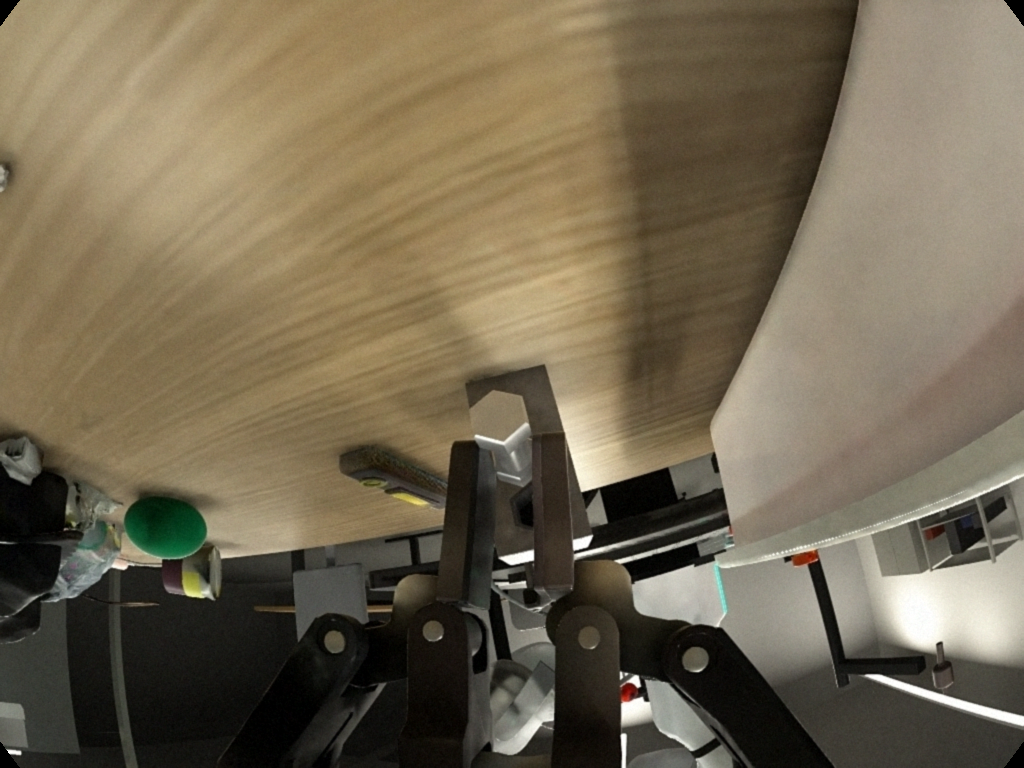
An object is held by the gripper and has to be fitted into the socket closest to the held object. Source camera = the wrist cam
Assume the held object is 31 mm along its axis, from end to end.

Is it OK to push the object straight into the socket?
Not yet. Swing the object's rear end 2.0 degrees to the right, pivoting on its leading end. Shift the object 2.4 mm to the right and 5.0 mm toward the bottom of the picture. Then slide it straight in.
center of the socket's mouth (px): (536, 507)
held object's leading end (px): (518, 464)
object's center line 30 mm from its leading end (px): (498, 418)
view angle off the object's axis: 20.8 degrees

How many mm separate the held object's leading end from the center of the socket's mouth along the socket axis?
Can't tell exactly from nearly end-on: about 22 to 38 mm. A side view would help.
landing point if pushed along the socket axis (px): (528, 493)
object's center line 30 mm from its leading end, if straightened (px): (503, 421)
